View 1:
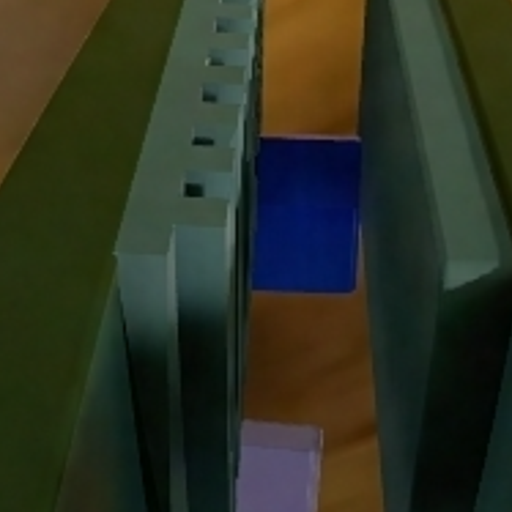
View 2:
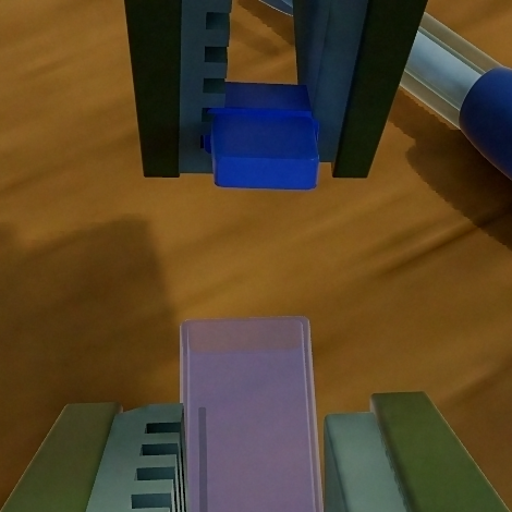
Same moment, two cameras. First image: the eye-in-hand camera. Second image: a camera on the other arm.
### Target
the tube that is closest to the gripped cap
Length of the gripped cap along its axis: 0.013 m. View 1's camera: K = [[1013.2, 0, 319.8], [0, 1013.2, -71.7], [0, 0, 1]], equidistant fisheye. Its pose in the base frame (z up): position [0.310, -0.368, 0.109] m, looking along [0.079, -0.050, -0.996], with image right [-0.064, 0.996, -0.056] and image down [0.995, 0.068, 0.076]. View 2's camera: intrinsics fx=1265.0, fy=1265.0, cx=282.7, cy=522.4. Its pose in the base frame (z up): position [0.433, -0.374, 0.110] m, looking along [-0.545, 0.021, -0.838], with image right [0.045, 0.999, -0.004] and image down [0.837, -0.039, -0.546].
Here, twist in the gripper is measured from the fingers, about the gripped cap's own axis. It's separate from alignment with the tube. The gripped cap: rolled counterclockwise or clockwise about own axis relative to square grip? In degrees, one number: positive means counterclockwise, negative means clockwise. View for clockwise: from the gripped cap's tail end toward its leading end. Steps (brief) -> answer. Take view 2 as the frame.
Across its leading end, its midline runs from x=214, y=172 to x=318, y=175
Square in the fingers, that would run from x=214, y=173 to x=319, y=174
So it's rolled about 1° counterclockwise
Answer: 1

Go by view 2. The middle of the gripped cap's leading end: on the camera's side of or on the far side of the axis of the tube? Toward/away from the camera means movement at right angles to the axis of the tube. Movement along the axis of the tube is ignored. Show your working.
View 2: leading end at x=266, y=173, tube at x=245, y=336
View 1: leading end at x=298, y=288, tube at x=263, y=434
Let g be the gap along the axis, d the offset away from view 2's camera, and s the offset to the right in view 2
s ≈ 2.5 mm
In view 2 it looks 14.2 mm out along the axis: 0.75 g - 0.66 d + 0.01 s = 14.2
In view 1 it looks 12.4 mm out along the axis: 0.84 g + 0.55 d - 0.05 s = 12.4
Solving: g = 16.6 mm, d = -2.6 mm
Answer: Camera's side

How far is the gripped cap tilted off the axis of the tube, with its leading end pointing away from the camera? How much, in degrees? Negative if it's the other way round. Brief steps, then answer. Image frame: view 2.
Leading end at x=266, y=173
10 mm back along its center line: x=259, y=118
If it were straight, that would be at x=262, y=100
The difference has a component of 17.1 px away from the camera
At about 8.76 px/mm, that's 17.1 / 8.76 = 2.0 mm
Its tail end leans asin(2.0 / 10) = 12° that way, so its leading end points towards the camera
Answer: -12

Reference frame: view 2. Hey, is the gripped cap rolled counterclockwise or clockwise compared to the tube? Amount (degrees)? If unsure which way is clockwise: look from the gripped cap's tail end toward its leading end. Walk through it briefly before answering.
Across its leading end, its midline runs from x=214, y=172 to x=318, y=175
Matched to the tube, that would run from x=214, y=176 to x=319, y=170
So it's rolled about 6° counterclockwise
Answer: Counterclockwise, 6°
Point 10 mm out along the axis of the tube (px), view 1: x=268, y=340
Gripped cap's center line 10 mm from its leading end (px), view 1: x=303, y=169
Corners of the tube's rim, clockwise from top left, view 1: x=214, y=418, x=317, y=428, x=314, y=450, x=208, y=439
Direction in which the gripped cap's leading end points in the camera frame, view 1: [-0.04, 0.99, -0.12]
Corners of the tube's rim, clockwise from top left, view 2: x=186, y=323, x=302, y=318, x=302, y=348, x=189, y=353
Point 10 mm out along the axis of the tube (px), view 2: x=242, y=249
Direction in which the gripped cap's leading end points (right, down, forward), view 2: [0.08, 0.71, -0.70]
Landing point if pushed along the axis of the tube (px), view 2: x=274, y=313
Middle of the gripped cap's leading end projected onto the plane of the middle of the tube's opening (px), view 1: x=288, y=452

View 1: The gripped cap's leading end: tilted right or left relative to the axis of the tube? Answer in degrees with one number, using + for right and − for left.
1

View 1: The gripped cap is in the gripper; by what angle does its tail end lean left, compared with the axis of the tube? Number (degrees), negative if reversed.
1
